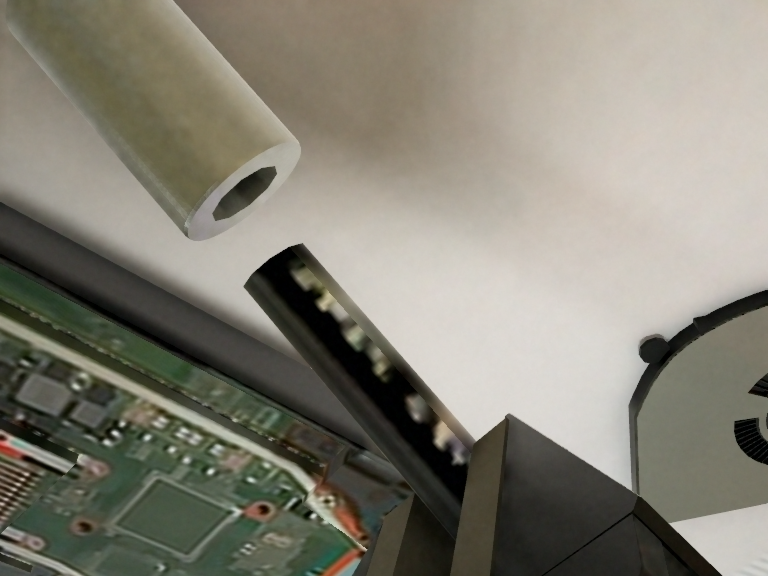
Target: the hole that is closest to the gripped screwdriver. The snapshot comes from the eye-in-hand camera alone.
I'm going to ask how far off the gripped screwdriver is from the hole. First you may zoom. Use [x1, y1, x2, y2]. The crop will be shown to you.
[60, 60, 480, 480]
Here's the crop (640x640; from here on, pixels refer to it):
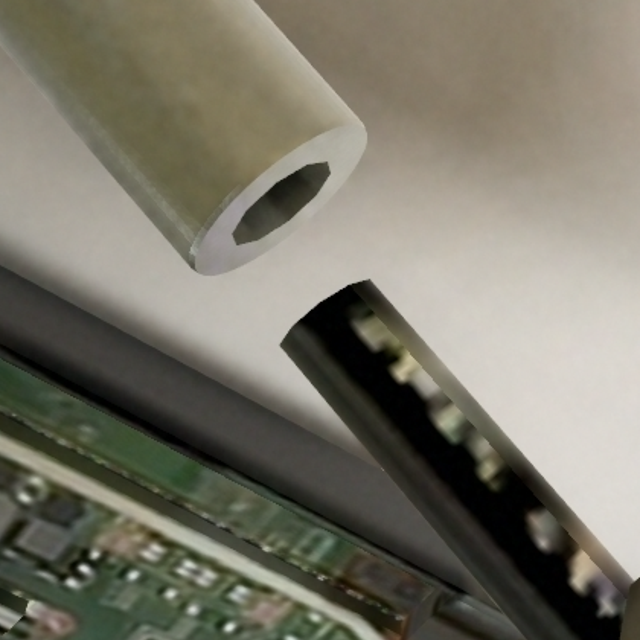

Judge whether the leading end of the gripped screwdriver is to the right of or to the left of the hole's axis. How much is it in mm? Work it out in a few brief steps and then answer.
Leading end at (325, 312), hole at (283, 202)
Gap along the axis ≈ 10.9 mm
Pushed straight in, it lands at (246, 221)
Its miss has a component of 40.4 px to the left
Scale that way ≈ 11.13 px/mm
Offset = 40.4 / 11.13 = 3.6 mm
So: Left, 3.6 mm

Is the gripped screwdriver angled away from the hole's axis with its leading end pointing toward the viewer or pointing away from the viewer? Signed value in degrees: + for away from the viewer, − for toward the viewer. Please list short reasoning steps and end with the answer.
Leading end at (325, 312)
30 mm back along its center line: (550, 573)
If it were straight, that would be at (551, 572)
The difference has a component of 0.2 px away from the viewer
At about 0.77 px/mm, that's 0.2 / 0.77 = 0.3 mm
Its back end leans asin(0.3 / 30) = 1° that way, so its leading end points toward the viewer
So: -1

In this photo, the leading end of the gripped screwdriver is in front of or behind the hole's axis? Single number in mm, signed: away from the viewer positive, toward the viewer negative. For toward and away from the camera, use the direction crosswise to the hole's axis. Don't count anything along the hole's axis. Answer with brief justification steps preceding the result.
Leading end at (325, 312), hole at (283, 202)
Gap along the axis ≈ 10.9 mm
Pushed straight in, it lands at (246, 221)
Its miss has a component of 8.8 px toward the viewer
Scale that way ≈ 3.32 px/mm
Offset = 8.8 / 3.32 = 2.7 mm
So: -2.7
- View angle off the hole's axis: 73°
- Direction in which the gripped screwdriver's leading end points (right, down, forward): [-0.66, -0.75, 0.09]
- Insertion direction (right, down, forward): [-0.66, -0.75, 0.10]
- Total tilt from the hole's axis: 1°
